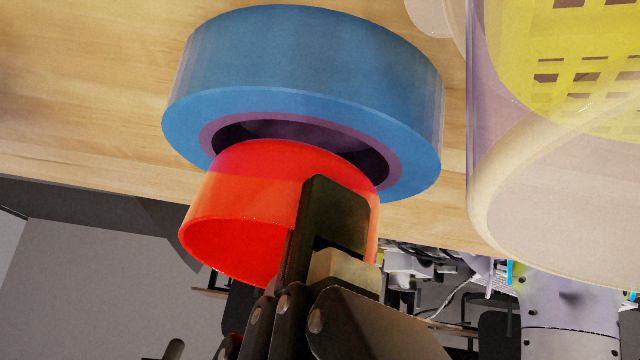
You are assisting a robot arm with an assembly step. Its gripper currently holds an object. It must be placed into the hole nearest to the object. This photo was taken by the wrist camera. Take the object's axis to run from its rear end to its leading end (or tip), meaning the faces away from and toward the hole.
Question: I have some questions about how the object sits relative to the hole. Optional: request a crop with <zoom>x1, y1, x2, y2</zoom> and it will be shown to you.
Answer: <zoom>90, 30, 420, 360</zoom>
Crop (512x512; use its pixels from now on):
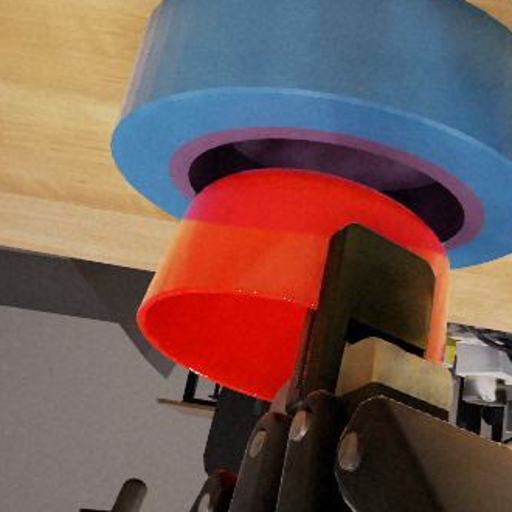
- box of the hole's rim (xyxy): [189, 139, 464, 253]
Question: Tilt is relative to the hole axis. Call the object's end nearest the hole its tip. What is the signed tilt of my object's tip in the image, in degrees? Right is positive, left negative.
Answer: 4.4°
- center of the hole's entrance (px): (326, 205)
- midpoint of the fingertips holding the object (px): (374, 258)
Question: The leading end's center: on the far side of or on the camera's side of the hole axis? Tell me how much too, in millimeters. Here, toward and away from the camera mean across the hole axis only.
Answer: far side, 3.0 mm
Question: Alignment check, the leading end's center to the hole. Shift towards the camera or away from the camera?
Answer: towards
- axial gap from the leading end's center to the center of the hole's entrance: 8.2 mm
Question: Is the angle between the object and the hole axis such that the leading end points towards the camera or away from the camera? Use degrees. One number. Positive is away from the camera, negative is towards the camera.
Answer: 10.1
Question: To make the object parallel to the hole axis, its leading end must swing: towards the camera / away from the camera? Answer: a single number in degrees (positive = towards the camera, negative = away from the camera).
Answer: 10.1
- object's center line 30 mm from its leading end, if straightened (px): (301, 351)
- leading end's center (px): (321, 238)
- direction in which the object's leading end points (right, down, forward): [0.20, -0.84, 0.50]
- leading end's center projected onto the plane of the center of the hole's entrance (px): (326, 209)
